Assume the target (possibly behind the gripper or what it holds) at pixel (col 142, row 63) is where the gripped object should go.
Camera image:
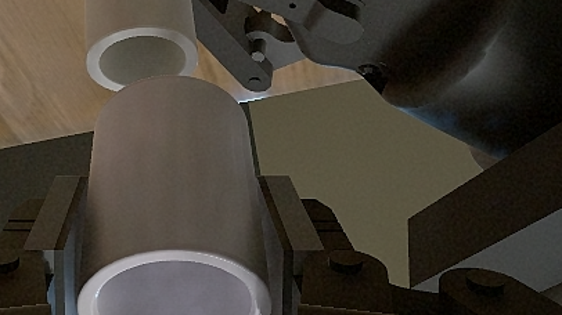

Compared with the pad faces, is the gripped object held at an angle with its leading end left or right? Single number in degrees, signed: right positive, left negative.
-0.5
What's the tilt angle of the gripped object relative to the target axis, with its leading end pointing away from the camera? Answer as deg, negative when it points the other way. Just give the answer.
15.3
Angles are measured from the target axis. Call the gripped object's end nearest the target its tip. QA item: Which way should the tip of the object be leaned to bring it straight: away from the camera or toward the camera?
The tip should be leaned 15.3° toward the camera.
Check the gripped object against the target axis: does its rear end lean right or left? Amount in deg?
3.3° left
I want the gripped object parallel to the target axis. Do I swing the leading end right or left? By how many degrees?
3.3° left
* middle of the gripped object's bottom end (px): x=171, y=132
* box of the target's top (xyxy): [85, 28, 197, 94]
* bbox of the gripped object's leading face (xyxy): [94, 73, 247, 183]
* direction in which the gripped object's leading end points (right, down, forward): [0.00, -0.58, 0.81]
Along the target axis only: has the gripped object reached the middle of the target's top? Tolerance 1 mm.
no
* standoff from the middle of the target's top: 19 mm
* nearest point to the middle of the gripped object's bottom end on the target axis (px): x=147, y=133
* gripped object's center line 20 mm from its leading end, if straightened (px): x=179, y=217
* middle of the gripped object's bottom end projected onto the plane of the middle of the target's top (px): x=164, y=62
